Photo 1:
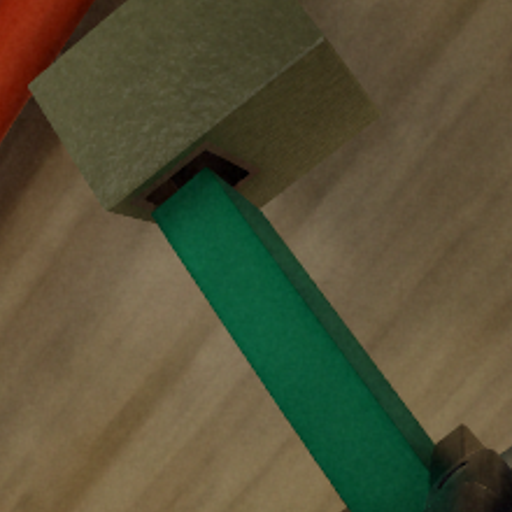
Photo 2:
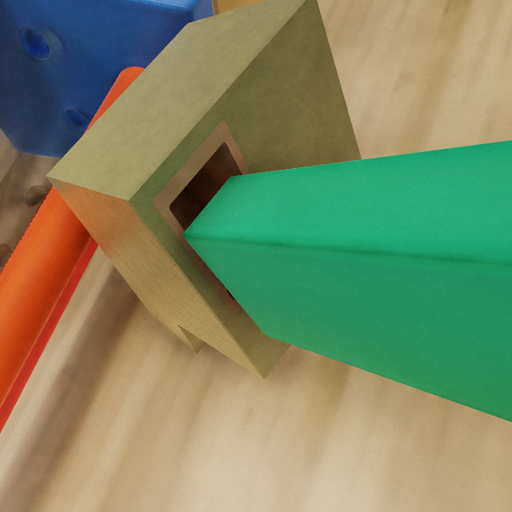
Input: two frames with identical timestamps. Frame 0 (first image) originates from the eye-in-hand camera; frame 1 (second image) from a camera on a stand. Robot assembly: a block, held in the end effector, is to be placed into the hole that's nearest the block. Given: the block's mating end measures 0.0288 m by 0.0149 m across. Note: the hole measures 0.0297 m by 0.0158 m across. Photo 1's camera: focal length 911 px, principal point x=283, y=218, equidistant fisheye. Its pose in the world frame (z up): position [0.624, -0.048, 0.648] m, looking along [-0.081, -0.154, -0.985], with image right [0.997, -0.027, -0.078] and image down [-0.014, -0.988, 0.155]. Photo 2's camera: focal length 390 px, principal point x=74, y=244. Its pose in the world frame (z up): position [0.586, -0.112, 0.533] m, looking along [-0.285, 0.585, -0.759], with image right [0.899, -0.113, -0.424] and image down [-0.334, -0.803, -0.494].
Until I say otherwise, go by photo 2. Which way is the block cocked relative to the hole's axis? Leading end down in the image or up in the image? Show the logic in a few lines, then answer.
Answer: Leading end at x=248, y=259
30 mm back along its center line: x=447, y=286
If it were straight, that would be at x=453, y=332
The difference has a component of 42.1 px up in the image
At about 8.52 px/mm, that's 42.1 / 8.52 = 4.9 mm
Its rear end leans asin(4.9 / 30) = 9° that way, so its leading end points down in the image
=> Down
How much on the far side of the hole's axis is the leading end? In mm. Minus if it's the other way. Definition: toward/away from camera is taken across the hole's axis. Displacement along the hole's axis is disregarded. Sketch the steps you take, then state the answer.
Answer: Photo 2: leading end at x=248, y=259, hole at x=229, y=228
Photo 1: leading end at x=208, y=211, hole at x=200, y=185
Let g be the gap along the axis, d the offset away from photo 2's camera, and s the offset downward in photo 2
s ≈ 4.4 mm
In photo 2 it looks 4.9 mm out along the axis: 0.78 g + 0.62 d - 0.02 s = 4.9
In photo 1 it looks -1.7 mm across the axis (right is positive): 0.64 d - 0.77 s = -1.7
Solving: g = 4.3 mm, d = 2.6 mm
=> 2.6
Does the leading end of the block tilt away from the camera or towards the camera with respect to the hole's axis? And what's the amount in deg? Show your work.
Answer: If it were straight, the block would be seen about 55° from end-on
It's seen about 45° from end-on
Its rear end leans 55 - 45 = 10° towards the camera, so its leading end points away from the camera
=> Away, 10°
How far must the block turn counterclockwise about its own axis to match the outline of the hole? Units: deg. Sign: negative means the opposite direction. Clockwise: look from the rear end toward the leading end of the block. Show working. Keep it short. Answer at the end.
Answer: Across its leading end, its midline runs from x=225, y=288 to x=270, y=230
Matched to the hole, that would run from x=225, y=289 to x=269, y=229
So it's rolled about 2° clockwise
=> 2
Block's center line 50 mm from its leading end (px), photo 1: x=342, y=401
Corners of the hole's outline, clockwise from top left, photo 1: x=141, y=200, x=205, y=149, x=251, y=172, x=195, y=216
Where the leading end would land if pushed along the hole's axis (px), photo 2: x=230, y=252
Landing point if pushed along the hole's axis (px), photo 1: x=197, y=195
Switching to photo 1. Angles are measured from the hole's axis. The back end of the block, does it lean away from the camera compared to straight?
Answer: No
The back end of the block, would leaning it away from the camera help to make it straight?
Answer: Yes
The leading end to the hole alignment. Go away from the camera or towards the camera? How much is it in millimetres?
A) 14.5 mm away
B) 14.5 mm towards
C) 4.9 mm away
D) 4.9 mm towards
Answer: D
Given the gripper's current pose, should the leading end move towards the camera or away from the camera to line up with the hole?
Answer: Towards
